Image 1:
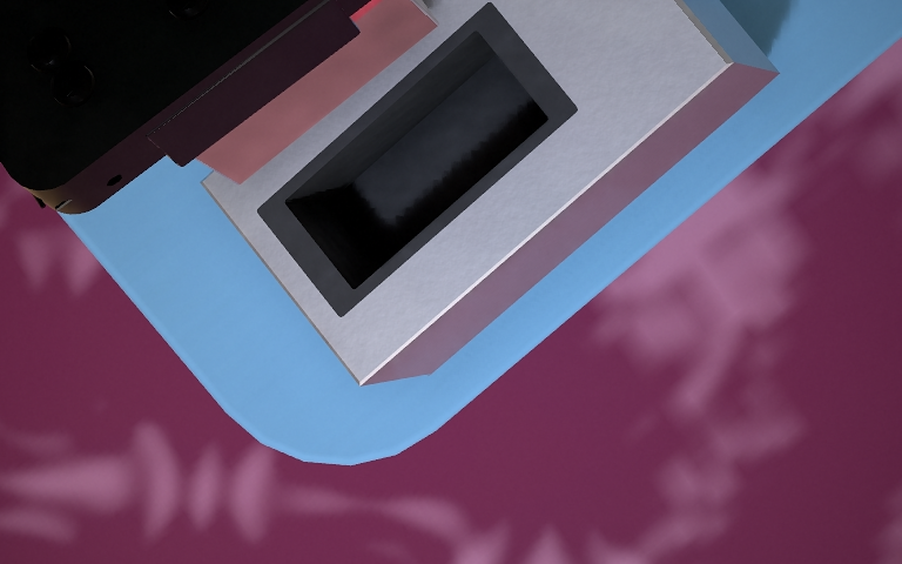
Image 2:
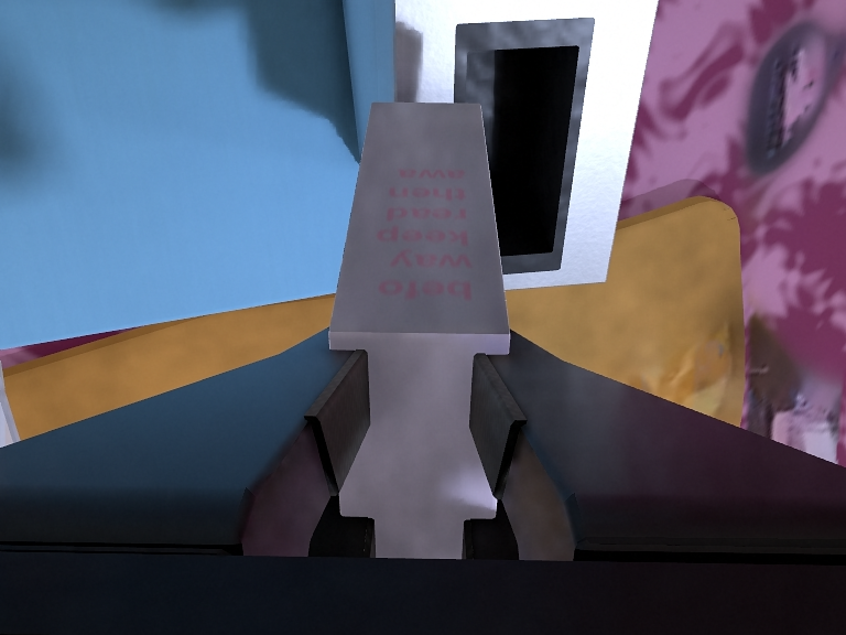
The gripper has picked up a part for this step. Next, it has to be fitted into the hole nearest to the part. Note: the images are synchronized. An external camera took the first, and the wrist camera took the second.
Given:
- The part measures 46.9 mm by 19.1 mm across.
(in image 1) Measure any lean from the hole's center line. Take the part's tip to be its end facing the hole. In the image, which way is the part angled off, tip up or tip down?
Tip down
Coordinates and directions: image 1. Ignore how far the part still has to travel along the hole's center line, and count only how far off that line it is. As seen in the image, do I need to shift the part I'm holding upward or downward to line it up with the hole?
downward
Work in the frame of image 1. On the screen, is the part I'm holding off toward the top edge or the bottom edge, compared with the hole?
top
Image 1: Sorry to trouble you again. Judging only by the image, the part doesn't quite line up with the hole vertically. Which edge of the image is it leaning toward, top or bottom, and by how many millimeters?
Top, 15.4 mm
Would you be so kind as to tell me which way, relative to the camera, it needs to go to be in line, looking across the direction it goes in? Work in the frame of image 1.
Toward the camera
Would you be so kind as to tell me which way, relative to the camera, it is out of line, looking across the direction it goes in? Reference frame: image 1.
Away from the camera
